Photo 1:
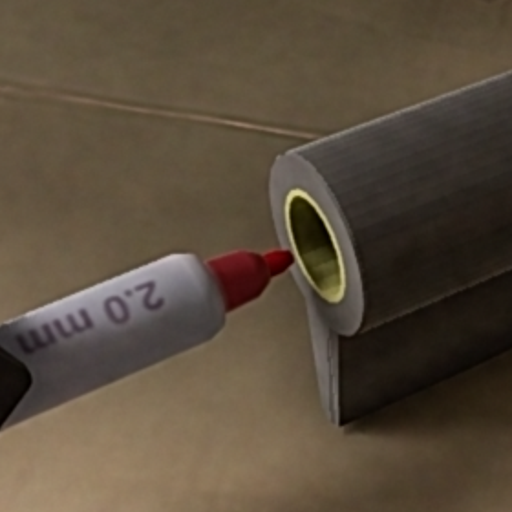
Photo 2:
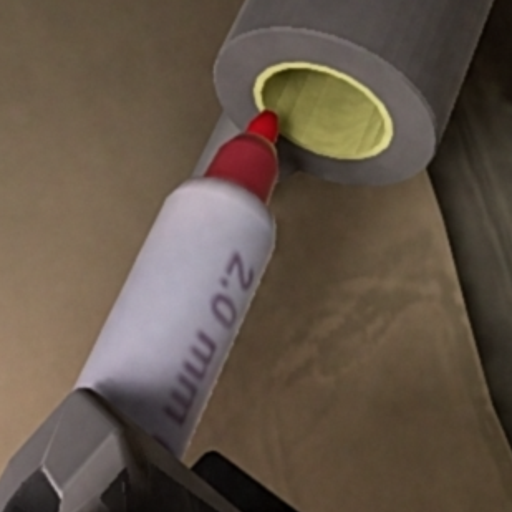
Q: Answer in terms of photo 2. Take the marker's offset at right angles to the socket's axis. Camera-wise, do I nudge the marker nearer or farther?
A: nearer
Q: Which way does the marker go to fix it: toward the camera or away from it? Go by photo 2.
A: Toward the camera, 3 mm.
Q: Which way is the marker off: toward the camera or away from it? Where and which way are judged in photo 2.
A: Away from the camera, 3 mm.
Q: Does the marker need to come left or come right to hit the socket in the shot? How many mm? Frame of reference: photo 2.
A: Right, 6 mm
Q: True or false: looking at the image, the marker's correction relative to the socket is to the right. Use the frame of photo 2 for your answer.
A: True
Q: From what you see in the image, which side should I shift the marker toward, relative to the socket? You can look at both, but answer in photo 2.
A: The right
